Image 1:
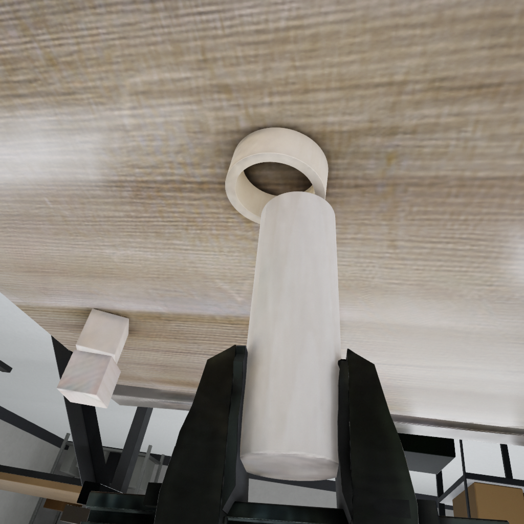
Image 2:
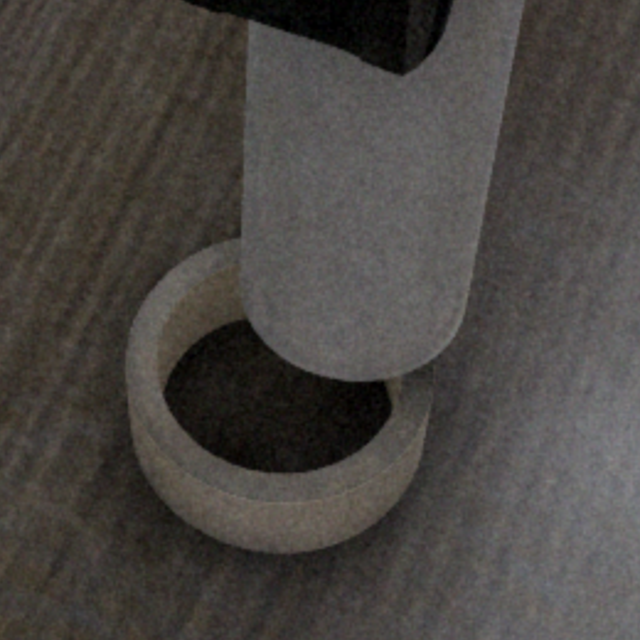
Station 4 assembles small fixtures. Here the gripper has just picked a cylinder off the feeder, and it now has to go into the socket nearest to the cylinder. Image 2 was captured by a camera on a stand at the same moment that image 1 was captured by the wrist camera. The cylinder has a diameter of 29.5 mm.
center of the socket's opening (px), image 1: [274, 194]
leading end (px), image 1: [297, 218]
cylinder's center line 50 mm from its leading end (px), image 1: [294, 328]
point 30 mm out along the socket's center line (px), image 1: [262, 251]
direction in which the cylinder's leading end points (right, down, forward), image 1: [0.08, -0.78, 0.62]
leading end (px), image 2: [351, 289]
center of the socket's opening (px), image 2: [279, 361]
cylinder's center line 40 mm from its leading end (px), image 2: [374, 82]
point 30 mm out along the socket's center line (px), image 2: [285, 238]
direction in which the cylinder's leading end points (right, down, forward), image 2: [0.06, 0.67, 0.74]
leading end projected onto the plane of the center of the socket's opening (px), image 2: [348, 318]
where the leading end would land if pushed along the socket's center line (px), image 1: [299, 205]
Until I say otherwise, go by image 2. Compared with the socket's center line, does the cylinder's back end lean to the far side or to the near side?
far side
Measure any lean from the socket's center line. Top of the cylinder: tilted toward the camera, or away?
Away
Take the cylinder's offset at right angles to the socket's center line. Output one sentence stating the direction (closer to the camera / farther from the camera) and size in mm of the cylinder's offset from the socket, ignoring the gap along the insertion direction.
The cylinder is 7.6 mm farther from the camera.
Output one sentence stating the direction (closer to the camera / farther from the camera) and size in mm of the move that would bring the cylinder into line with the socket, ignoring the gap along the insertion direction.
Move it 7.6 mm closer to the camera.
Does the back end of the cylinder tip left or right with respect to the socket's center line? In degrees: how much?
0°
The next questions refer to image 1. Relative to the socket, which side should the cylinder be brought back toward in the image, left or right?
Left
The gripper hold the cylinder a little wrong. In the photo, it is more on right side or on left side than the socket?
Right side
